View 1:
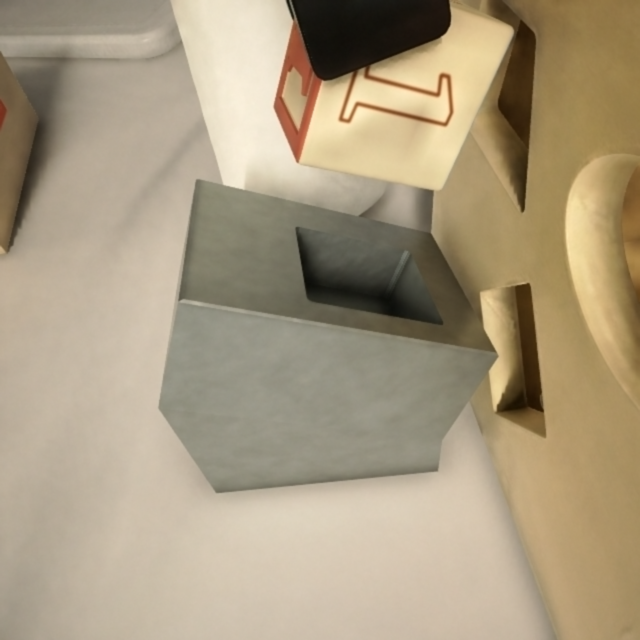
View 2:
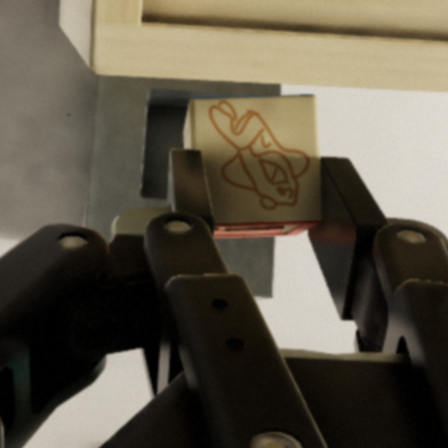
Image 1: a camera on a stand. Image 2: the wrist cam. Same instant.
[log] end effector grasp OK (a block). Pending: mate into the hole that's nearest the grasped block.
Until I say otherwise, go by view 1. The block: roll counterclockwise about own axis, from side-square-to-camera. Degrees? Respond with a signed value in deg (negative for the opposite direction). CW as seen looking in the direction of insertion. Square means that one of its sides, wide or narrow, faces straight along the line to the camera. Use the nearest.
21
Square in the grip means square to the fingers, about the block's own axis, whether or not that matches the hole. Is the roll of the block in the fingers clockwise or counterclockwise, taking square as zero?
counterclockwise
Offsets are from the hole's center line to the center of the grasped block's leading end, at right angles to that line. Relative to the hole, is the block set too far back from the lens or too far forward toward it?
Too far forward toward the lens, 15 mm.
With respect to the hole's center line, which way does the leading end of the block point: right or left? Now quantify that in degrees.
right, 1°
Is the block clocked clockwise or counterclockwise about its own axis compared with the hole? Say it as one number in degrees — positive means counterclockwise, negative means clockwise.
5
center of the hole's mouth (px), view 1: [365, 272]
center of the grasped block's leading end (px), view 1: [352, 149]
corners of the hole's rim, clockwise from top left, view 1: [294, 225], [410, 251], [444, 325], [307, 300]
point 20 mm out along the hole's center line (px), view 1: [393, 206]
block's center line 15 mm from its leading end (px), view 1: [376, 74]
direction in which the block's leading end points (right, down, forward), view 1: [-0.27, 0.77, 0.58]
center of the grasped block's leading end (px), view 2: [240, 181]
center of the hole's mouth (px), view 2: [199, 145]
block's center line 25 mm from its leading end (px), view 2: [253, 164]
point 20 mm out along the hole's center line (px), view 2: [203, 129]
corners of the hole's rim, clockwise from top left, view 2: [147, 87], [257, 95], [252, 205], [139, 197]
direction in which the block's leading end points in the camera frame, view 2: [-0.01, 0.13, 0.99]
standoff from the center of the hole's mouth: 34 mm
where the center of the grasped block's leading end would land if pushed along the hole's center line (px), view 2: [226, 201]
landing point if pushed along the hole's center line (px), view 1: [306, 281]
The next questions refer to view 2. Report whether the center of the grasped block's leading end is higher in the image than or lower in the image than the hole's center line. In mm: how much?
lower, 18 mm
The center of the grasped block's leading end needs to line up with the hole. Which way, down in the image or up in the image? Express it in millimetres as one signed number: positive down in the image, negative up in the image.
-18
